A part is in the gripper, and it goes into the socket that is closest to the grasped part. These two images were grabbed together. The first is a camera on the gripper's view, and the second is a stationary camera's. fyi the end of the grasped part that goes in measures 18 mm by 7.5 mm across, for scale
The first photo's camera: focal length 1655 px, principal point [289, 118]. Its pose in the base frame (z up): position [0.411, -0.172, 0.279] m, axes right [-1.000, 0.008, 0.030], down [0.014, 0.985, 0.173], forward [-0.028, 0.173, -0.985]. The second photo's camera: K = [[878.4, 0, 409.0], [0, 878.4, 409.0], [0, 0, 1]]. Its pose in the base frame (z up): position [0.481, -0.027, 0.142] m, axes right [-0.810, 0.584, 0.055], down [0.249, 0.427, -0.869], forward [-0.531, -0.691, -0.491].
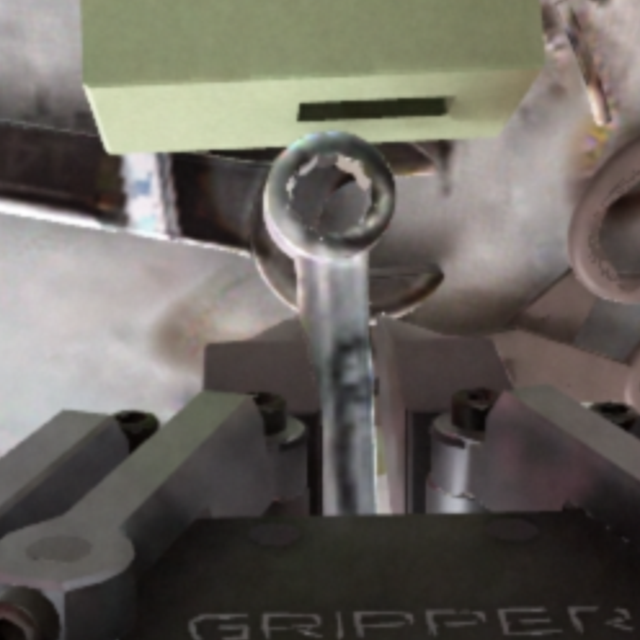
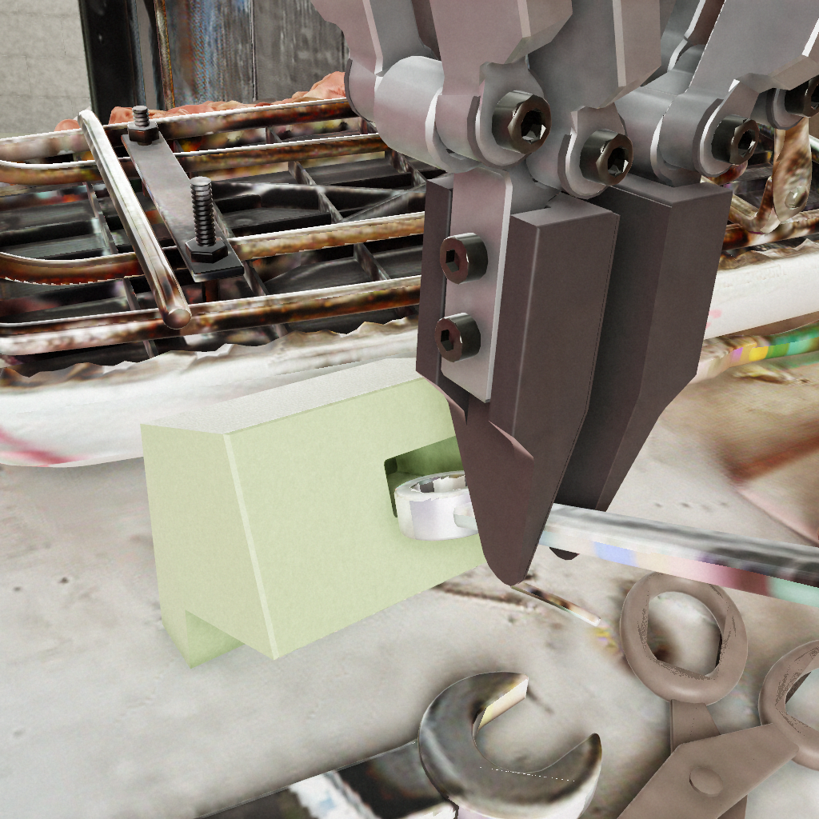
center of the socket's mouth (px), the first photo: [375, 109]
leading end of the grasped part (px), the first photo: [326, 136]
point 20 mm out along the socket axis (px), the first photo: [384, 251]
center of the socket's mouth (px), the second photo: [435, 472]
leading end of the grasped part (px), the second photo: [418, 498]
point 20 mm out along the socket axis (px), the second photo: [507, 483]
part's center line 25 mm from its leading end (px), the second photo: [511, 515]
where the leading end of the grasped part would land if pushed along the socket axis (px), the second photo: [408, 496]
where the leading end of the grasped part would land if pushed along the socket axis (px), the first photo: [325, 115]

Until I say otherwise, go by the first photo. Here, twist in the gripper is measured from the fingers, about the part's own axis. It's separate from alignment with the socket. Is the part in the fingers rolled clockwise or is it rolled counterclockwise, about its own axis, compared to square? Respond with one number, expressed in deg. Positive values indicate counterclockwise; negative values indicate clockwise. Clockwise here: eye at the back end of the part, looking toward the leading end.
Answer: -3

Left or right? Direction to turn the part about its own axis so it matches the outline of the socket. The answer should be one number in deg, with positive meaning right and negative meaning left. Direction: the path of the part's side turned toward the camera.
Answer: -3

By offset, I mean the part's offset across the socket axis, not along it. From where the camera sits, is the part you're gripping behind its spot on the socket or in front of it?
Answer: Behind

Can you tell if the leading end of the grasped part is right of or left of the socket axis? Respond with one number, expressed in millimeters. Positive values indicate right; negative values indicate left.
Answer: -7.0

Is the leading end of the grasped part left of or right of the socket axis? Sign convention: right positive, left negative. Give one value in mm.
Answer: -7.0
